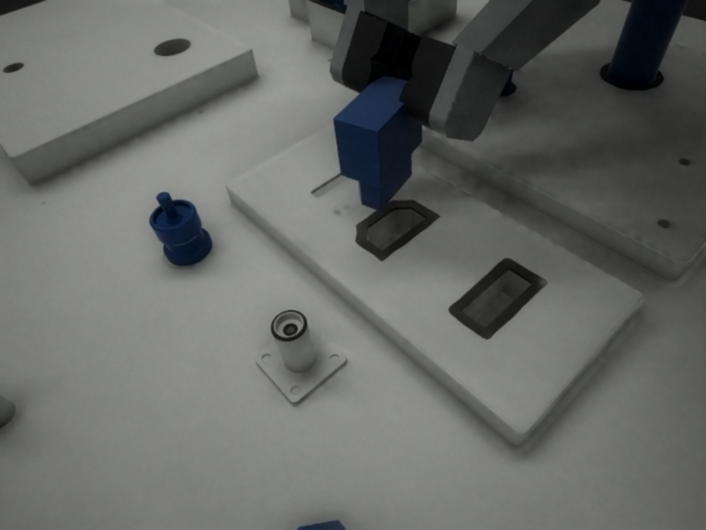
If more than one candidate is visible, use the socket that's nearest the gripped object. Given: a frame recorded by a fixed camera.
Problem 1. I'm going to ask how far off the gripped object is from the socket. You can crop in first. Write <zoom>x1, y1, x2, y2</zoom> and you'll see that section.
<zoom>250, 60, 470, 280</zoom>
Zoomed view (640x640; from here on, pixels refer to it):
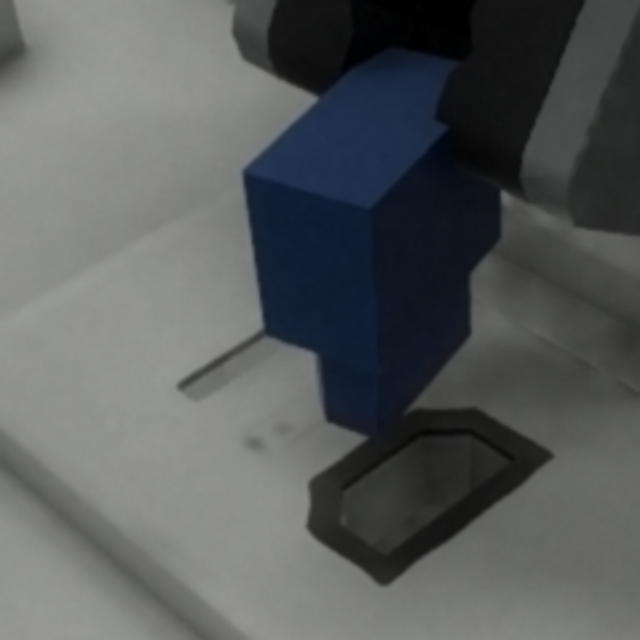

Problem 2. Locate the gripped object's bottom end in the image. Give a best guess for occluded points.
(391,374)

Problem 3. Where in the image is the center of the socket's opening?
(416,481)

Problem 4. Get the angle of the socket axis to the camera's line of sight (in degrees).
45°

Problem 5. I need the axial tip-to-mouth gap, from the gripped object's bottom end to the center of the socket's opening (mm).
11.1 mm

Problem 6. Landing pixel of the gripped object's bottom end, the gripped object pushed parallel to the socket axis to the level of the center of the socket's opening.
(395,457)

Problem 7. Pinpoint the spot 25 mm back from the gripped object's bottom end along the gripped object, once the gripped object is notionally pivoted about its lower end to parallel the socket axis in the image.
(380,139)

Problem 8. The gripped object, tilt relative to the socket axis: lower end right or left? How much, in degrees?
right, 1°

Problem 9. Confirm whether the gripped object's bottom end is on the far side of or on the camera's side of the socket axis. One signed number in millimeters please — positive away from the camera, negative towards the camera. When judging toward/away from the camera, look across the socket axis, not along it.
3.5
